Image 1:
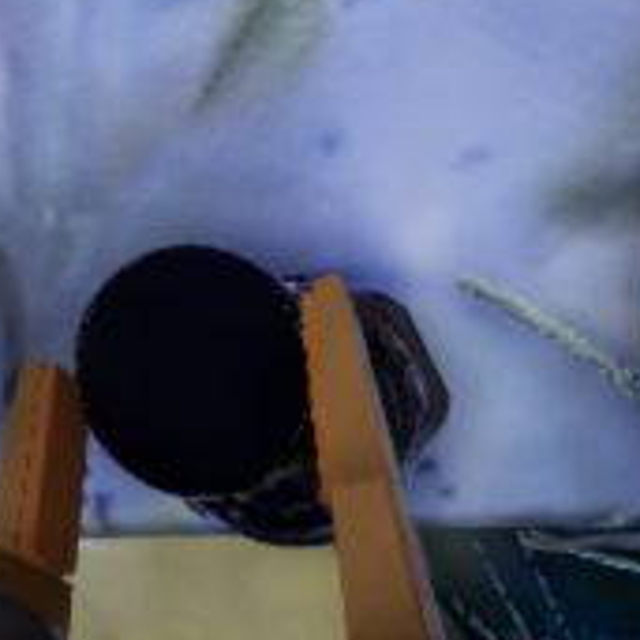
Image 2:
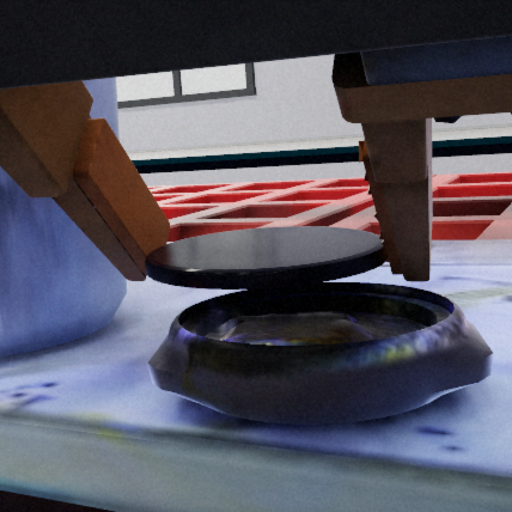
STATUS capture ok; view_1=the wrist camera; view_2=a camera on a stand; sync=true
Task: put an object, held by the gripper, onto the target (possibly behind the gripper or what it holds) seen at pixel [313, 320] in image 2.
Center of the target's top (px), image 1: [283, 418]
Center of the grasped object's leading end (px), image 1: [193, 374]
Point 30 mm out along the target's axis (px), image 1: [239, 466]
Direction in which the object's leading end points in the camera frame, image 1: [0.33, -0.20, 0.92]
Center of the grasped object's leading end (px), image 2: [264, 261]
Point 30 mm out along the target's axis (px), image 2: [302, 142]
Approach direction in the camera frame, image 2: [0.08, 0.99, 0.15]
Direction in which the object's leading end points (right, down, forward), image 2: [0.09, 0.98, 0.18]
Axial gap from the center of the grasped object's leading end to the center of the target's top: 8 mm
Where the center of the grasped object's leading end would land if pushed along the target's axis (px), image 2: [267, 303]
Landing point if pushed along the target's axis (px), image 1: [207, 366]

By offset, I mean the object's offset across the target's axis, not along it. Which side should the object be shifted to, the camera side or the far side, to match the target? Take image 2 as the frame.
The camera side, 15 mm.

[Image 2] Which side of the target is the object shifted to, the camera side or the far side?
The far side, 15 mm.

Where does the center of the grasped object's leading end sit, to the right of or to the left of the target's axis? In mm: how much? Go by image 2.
8 mm left

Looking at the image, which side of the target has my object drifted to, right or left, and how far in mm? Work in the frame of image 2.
Left, 8 mm

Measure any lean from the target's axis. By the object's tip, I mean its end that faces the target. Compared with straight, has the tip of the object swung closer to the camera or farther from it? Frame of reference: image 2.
farther

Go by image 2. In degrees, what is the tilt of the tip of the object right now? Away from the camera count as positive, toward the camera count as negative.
+1.6°
